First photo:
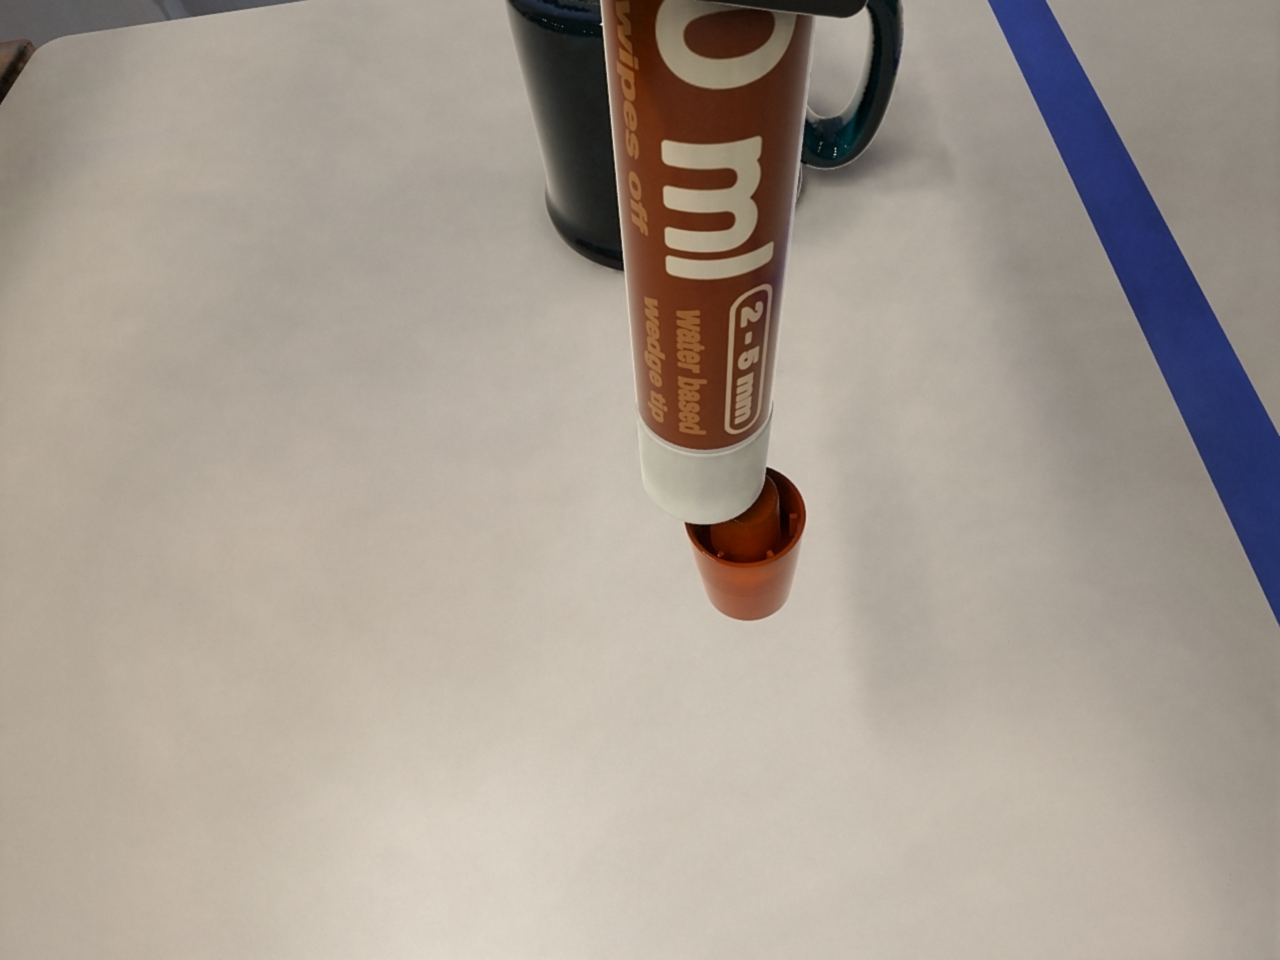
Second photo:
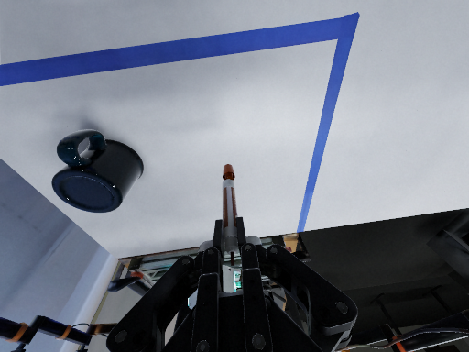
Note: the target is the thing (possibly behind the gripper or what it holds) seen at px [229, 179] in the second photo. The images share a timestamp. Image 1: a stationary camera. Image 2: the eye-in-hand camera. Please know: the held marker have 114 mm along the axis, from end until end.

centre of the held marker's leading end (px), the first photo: (703, 473)
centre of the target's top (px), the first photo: (743, 494)
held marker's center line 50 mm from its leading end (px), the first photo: (707, 174)
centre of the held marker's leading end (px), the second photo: (228, 184)
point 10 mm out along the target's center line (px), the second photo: (229, 183)
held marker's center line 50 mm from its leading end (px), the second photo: (229, 209)
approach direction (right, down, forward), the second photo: [-0.09, -0.61, 0.79]
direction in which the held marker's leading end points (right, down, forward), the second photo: [-0.06, -0.55, 0.83]
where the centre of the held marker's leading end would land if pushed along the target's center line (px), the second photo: (228, 182)
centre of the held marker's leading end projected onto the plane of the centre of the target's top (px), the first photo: (704, 485)
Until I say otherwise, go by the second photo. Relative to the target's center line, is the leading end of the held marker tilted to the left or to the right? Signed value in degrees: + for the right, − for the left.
+1.0
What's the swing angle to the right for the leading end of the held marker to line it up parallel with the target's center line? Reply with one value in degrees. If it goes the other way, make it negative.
-1.0
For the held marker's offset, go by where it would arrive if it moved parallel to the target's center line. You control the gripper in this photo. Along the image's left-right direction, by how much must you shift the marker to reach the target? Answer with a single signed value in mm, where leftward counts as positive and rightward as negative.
-2 mm
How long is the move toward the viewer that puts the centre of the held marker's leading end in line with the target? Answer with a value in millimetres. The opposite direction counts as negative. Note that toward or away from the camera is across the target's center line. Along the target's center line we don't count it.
+6
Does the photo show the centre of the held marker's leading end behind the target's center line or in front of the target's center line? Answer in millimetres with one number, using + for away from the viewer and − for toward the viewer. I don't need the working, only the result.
+6
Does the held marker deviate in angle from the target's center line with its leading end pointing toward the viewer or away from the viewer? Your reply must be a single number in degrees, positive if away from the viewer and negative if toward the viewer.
+4.1
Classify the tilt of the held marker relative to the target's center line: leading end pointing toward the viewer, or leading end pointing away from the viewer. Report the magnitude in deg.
away, 4.1°
